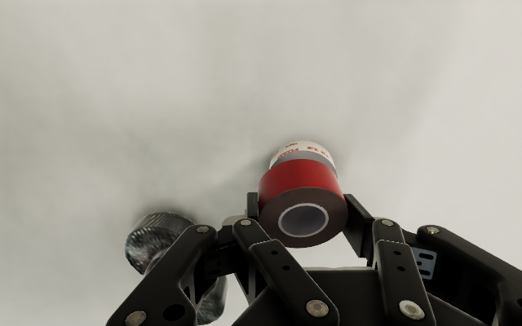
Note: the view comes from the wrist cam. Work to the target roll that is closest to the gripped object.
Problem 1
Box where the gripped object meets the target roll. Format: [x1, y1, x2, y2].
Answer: [230, 110, 360, 240]
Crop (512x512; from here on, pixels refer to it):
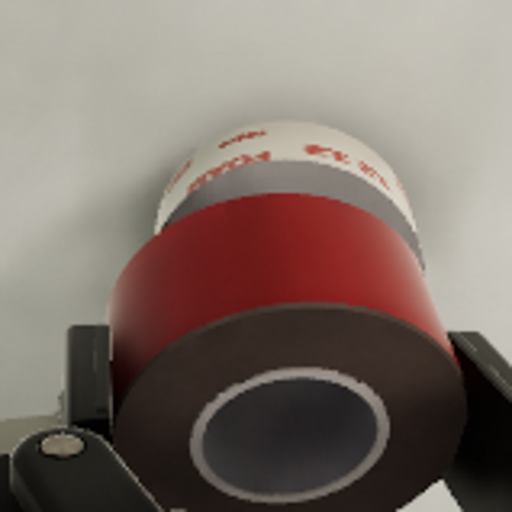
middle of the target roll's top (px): [284, 282]
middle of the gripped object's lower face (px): [266, 320]
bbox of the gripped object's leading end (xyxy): [106, 191, 425, 427]
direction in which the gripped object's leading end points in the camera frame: [-0.04, -0.60, 0.80]
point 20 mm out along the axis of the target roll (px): [287, 351]
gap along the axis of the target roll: 6 mm
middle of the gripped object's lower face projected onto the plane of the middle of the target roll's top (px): [266, 300]
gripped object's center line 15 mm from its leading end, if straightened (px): [267, 374]
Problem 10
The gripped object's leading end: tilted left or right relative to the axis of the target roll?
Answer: left
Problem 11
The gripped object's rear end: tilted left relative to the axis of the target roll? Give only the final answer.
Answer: no
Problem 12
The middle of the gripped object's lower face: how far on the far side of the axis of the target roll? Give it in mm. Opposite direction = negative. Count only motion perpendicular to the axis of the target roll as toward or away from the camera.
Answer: +3
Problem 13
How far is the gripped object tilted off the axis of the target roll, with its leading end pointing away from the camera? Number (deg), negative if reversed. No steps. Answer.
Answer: -10
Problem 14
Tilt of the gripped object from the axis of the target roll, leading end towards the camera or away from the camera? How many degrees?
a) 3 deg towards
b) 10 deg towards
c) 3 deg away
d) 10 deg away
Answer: b
